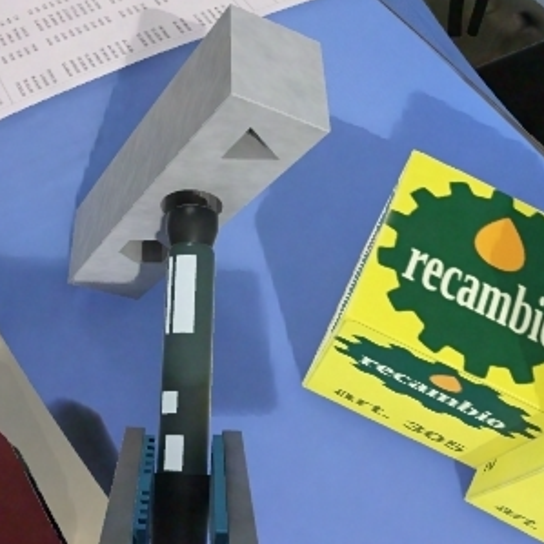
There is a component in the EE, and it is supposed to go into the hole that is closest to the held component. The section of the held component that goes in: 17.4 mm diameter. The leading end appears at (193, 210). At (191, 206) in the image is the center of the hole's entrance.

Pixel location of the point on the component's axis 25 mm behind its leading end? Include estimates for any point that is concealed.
(190, 281)
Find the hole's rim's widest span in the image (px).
62 px
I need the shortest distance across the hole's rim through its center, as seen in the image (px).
32 px
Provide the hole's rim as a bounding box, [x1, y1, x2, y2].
[160, 189, 222, 222]
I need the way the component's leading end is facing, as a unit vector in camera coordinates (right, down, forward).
[0.04, -0.96, 0.28]
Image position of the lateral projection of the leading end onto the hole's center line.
(191, 210)
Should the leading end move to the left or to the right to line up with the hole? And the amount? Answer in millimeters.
Left, 0.6 mm
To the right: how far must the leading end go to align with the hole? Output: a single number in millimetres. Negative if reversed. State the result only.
-0.6
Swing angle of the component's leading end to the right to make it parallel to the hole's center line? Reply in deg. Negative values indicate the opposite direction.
0
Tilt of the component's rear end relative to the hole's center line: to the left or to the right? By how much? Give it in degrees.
0°
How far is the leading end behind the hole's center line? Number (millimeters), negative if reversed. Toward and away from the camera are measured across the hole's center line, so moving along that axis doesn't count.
0.2
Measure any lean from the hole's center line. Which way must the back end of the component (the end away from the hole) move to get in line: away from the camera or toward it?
Toward it
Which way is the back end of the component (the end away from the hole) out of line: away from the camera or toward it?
Away from the camera
